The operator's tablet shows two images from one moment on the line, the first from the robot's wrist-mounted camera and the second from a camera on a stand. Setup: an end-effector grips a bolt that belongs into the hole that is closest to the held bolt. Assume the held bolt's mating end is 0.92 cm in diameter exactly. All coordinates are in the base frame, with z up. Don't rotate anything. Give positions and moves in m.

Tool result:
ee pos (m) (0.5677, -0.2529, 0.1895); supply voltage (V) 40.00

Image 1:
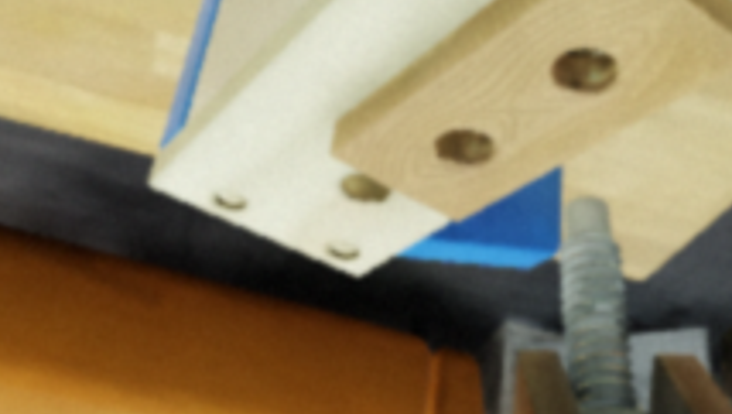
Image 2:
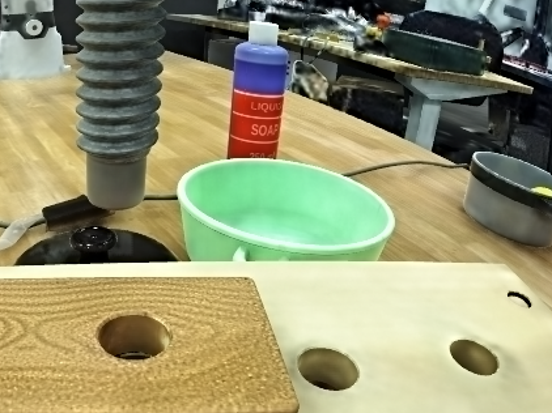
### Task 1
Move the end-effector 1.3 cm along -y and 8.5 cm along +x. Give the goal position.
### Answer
(0.6527, -0.2659, 0.1895)
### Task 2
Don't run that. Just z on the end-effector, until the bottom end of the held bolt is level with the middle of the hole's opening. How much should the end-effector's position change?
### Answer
(0.0000, 0.0000, -0.0286)
